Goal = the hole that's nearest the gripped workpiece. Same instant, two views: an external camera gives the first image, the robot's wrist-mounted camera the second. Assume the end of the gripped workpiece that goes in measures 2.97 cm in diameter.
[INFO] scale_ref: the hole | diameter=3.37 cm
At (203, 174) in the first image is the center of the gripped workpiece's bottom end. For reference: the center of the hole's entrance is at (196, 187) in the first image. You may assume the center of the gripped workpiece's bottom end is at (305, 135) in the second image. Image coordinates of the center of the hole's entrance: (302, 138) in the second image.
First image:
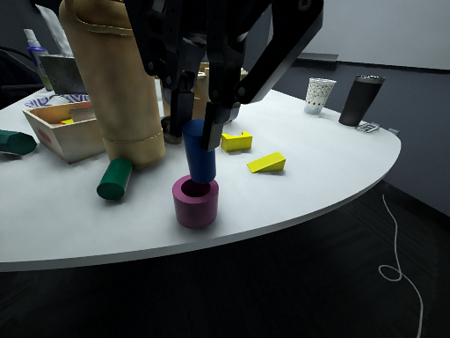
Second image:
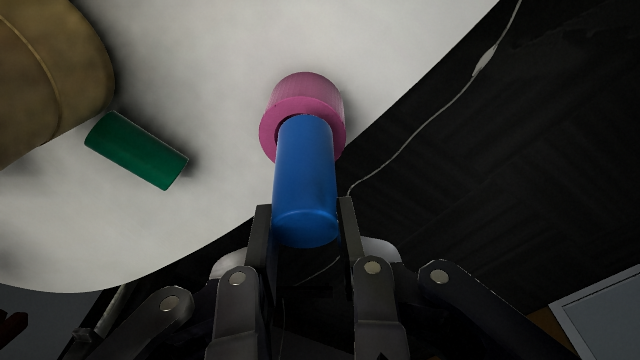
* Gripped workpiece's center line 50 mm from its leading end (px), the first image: (199, 137)
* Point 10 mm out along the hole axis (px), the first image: (195, 180)
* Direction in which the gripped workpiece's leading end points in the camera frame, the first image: [-0.02, 0.70, 0.71]
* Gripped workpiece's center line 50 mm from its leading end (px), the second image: (306, 210)
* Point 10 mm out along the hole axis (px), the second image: (301, 147)
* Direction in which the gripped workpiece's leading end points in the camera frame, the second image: [-0.04, -0.75, 0.66]
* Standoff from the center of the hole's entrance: 0.0137 m
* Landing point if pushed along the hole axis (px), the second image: (306, 123)
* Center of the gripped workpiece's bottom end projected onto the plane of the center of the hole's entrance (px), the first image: (203, 183)
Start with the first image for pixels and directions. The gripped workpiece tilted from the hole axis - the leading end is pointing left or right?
Right
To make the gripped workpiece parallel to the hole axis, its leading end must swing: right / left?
Left
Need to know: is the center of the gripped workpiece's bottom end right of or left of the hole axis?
Right
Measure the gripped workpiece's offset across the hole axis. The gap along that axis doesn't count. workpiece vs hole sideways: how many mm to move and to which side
8.6 mm, left
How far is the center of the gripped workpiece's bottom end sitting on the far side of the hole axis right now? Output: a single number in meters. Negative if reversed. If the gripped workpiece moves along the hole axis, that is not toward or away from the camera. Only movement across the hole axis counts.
0.0057
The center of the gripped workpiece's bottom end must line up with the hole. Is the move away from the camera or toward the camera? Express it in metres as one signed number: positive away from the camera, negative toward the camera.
-0.0057
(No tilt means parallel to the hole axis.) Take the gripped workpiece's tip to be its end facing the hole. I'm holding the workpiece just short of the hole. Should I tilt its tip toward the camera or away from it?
Toward the camera.
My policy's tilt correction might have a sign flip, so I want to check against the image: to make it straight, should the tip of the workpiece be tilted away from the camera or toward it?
The tip should be tilted toward the camera.
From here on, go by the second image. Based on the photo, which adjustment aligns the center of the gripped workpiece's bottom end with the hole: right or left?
Left
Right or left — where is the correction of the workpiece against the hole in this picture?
Left
